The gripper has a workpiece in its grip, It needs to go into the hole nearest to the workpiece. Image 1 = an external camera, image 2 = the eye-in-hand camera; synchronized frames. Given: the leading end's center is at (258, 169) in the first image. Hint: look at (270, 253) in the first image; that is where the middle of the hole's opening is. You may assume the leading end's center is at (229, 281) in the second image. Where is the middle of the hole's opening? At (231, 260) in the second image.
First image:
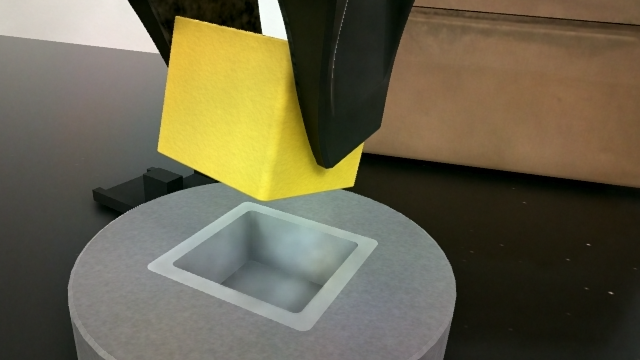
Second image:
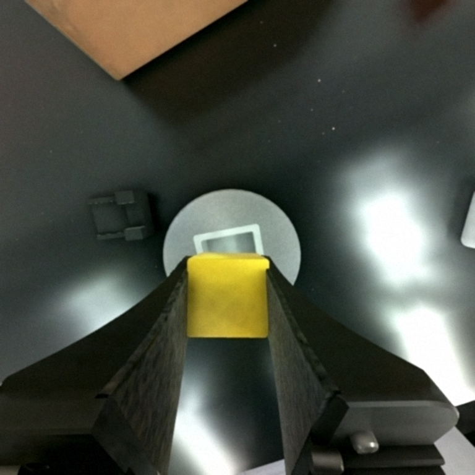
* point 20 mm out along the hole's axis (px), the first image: (272, 186)
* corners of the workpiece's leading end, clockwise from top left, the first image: (154, 150), (255, 146), (355, 186), (262, 203)
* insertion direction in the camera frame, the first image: [-0.06, 0.91, 0.41]
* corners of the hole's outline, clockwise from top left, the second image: (200, 240), (253, 230), (261, 278), (211, 287)
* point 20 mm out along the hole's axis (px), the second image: (230, 270)
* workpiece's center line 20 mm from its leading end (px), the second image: (228, 290)
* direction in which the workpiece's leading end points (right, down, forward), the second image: [-0.02, 0.00, 1.00]
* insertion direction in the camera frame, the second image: [0.01, -0.21, 0.98]
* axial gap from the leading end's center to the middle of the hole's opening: 25.9 mm
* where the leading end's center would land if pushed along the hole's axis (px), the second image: (231, 266)
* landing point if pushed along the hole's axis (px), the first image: (257, 259)
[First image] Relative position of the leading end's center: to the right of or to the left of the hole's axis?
left
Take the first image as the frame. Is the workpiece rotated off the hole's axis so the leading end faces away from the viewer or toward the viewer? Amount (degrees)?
8 deg toward
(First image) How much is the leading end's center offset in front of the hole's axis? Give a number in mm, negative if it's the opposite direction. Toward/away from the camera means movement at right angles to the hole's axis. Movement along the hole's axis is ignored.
3.0
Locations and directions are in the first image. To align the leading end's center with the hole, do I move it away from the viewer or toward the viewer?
away
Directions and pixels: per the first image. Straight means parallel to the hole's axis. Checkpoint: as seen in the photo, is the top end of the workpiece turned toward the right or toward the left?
right
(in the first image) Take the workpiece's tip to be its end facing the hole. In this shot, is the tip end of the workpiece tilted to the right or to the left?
It's tilted to the left.
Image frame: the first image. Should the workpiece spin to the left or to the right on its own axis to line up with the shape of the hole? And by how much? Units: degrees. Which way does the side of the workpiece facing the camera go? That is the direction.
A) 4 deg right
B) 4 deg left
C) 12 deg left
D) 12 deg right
D
